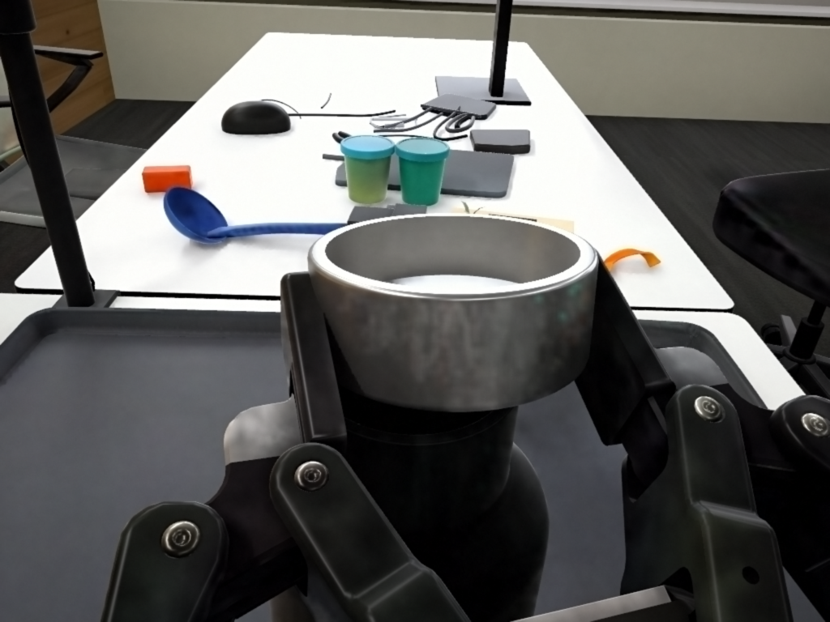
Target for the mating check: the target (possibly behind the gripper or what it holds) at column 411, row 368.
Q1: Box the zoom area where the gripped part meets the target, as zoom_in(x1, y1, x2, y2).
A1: zoom_in(250, 112, 760, 622)
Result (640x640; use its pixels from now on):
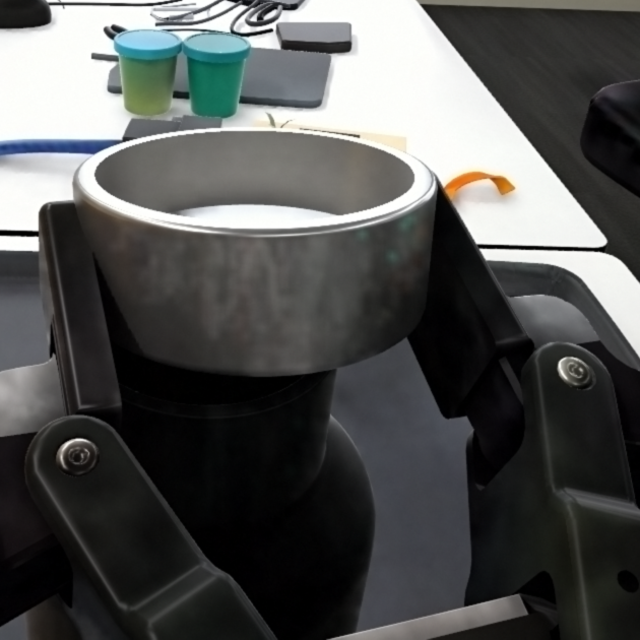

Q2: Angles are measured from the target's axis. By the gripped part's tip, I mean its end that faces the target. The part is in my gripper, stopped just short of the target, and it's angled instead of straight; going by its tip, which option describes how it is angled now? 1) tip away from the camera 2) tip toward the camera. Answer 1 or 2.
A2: 2

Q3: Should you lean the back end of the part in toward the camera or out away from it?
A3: toward

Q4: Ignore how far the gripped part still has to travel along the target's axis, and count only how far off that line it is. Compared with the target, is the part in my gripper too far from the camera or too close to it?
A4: It's too close to the camera.

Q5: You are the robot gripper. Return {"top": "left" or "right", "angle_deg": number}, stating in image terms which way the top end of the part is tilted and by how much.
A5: {"top": "left", "angle_deg": 3}

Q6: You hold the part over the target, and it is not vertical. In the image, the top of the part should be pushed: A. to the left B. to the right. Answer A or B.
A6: B

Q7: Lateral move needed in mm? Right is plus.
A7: -8 mm
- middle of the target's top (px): [202, 322]
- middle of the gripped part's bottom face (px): [251, 295]
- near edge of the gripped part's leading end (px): [249, 381]
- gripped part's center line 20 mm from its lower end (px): [253, 180]
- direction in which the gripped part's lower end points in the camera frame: [0.00, 0.93, 0.37]
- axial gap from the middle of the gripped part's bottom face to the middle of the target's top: 9 mm
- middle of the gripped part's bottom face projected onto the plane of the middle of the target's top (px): [248, 336]
